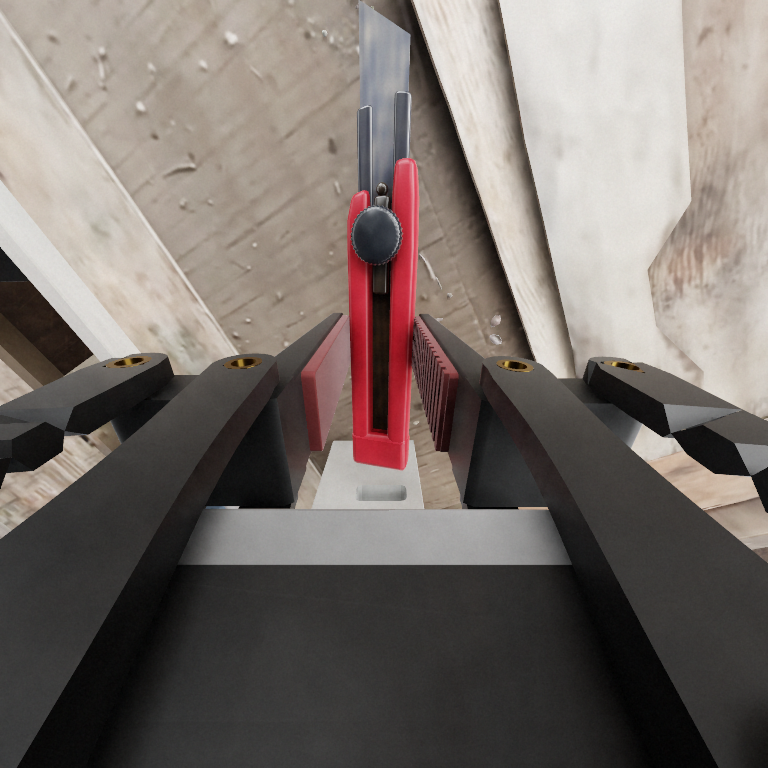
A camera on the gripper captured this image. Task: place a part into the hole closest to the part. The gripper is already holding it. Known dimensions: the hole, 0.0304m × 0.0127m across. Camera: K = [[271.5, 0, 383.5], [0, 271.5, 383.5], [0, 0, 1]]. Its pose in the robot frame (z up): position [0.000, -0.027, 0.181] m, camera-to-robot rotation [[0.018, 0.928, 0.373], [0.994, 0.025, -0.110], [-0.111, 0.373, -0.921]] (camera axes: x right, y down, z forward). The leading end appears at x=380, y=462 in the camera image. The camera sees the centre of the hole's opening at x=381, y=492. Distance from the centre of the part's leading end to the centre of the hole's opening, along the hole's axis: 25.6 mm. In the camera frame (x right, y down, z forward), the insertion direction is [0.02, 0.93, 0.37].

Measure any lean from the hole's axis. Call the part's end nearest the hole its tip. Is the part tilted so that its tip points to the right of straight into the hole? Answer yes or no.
no
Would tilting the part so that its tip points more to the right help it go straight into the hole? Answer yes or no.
yes
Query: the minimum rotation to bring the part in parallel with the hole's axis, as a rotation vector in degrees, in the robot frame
[0, 2, 1]
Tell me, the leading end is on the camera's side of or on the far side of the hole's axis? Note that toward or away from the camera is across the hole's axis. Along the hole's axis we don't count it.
Camera's side
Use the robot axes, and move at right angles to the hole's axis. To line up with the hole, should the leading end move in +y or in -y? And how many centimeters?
0.08 cm -y
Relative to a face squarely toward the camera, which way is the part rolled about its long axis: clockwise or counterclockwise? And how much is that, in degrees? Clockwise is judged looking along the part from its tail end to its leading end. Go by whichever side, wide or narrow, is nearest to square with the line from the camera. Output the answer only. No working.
16° clockwise
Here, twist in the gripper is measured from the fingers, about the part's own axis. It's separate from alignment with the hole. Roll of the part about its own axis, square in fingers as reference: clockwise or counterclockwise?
Clockwise
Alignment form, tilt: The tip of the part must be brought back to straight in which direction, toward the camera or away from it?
The tip must be brought back 2° away from the camera.
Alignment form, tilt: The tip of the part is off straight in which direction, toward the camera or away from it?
The tip is off straight by 2° toward the camera.
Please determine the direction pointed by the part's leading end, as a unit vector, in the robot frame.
[1.00, -0.02, 0.03]
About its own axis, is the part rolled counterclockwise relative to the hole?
No
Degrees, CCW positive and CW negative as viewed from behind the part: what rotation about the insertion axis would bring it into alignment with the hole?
15°
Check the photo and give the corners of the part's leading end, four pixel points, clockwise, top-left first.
x=359, y=452, x=408, y=461, x=404, y=473, x=352, y=463
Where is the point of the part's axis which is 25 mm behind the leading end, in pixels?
x=380, y=421
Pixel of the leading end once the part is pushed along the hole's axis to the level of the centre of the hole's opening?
x=381, y=498
